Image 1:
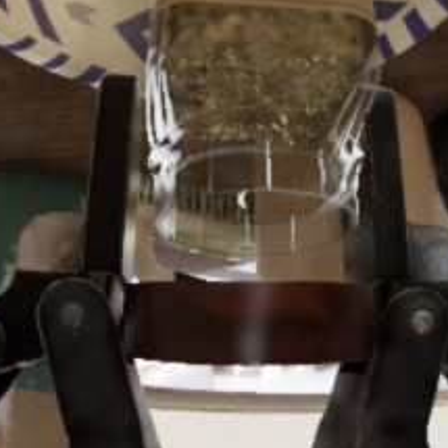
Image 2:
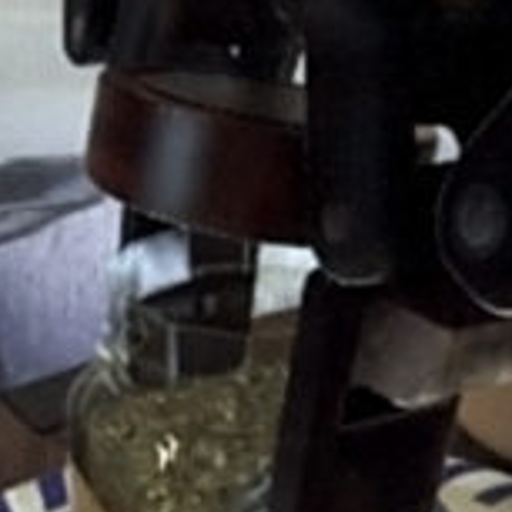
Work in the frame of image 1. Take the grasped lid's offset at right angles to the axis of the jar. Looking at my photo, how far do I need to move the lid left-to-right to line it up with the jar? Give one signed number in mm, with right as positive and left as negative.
+2 mm
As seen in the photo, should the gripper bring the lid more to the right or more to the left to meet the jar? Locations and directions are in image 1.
It should bring it more to the right.
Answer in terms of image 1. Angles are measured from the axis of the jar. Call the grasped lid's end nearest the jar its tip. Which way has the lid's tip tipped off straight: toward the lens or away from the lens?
Toward the lens, by 10°.
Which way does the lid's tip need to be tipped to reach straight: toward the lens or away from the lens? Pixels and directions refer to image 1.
Away from the lens, by 10°.
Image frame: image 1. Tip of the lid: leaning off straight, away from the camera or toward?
Toward
